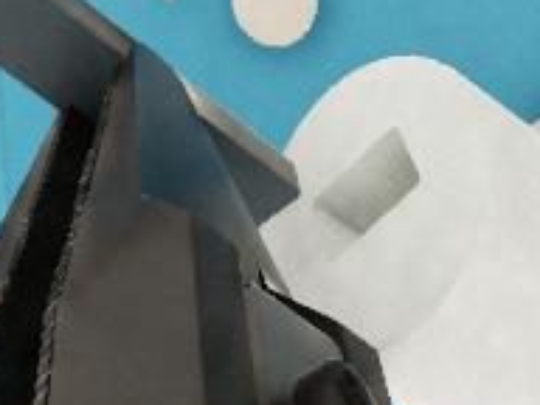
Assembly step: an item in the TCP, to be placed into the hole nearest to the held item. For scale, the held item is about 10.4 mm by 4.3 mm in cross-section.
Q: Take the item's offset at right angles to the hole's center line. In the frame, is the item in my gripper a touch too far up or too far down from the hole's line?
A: down

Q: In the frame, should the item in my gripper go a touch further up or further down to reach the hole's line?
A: up

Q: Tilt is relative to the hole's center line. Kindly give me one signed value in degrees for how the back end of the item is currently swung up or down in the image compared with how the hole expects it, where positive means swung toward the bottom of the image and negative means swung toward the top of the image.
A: -4°

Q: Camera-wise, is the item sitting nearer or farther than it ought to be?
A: farther

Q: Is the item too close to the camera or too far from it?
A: Too far

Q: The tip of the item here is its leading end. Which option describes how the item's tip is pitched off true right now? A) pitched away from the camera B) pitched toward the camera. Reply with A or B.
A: A

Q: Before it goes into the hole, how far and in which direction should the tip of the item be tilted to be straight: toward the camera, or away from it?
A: 3° toward the camera

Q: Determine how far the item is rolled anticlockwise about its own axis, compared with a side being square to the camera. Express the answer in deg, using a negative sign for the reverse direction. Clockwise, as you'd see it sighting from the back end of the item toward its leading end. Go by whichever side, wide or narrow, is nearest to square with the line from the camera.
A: -34

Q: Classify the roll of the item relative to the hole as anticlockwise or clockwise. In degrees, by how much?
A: 4 deg clockwise
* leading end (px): (269, 204)
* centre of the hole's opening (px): (363, 192)
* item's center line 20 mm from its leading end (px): (148, 114)
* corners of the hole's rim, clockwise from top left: (310, 203), (395, 123), (422, 181), (328, 265)
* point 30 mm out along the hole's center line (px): (166, 65)
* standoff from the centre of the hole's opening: 7.4 mm
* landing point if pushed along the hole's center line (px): (314, 232)
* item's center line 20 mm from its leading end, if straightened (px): (137, 123)
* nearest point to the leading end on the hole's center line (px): (318, 163)
